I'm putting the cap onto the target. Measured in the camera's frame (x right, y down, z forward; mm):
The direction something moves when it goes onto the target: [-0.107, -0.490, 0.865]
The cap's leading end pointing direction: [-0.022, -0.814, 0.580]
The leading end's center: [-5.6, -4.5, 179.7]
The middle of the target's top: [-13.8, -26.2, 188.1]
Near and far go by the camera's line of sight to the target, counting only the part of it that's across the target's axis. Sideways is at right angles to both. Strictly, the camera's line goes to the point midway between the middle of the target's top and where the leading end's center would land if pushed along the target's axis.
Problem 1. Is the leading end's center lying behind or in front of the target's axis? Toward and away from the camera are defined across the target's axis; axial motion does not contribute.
behind
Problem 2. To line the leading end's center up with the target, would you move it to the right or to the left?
left
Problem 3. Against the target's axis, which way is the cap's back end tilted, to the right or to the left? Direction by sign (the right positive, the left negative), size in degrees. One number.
-6.8
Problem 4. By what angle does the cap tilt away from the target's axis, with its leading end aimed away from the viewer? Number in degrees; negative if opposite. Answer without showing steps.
-24.5
